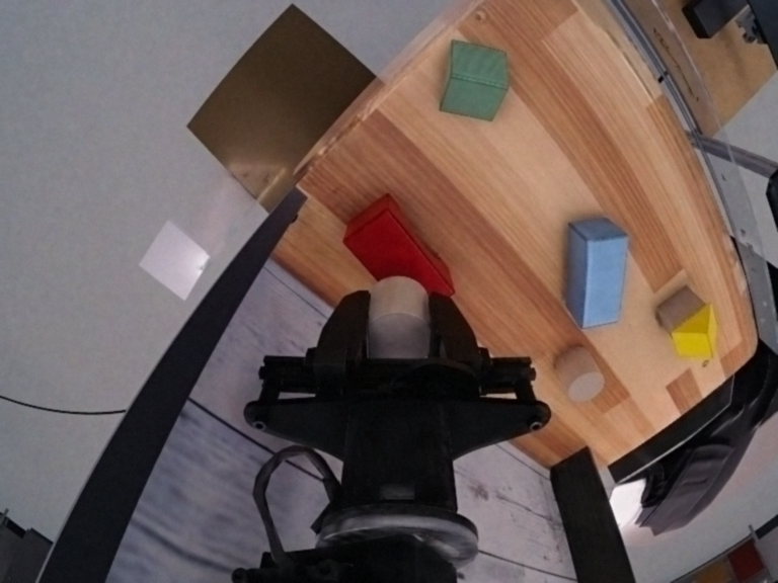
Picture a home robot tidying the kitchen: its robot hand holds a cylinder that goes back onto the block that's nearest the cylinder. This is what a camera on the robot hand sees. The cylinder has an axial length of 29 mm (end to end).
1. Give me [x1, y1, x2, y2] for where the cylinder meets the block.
[290, 180, 500, 390]
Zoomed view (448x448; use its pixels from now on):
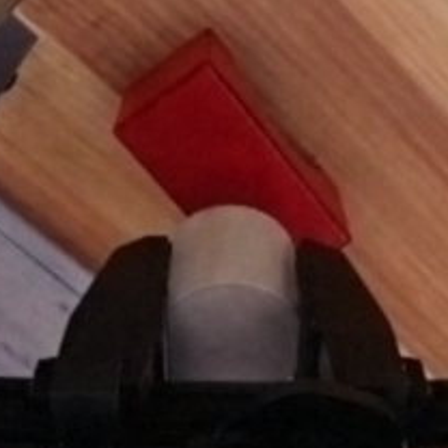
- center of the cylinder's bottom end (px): (229, 262)
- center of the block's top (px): (236, 189)
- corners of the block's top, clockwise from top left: (108, 132), (208, 58), (354, 243), (259, 303)
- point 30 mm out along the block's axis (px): (238, 253)
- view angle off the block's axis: 27 deg
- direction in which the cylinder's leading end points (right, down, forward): [0.02, -0.51, 0.86]
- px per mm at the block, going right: 4.1
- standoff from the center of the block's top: 28 mm
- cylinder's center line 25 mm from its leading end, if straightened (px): (230, 331)

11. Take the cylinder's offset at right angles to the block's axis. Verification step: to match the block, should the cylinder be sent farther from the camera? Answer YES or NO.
NO

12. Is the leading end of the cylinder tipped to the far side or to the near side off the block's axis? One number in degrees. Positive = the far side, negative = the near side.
-1

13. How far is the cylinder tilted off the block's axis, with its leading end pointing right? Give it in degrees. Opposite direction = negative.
0
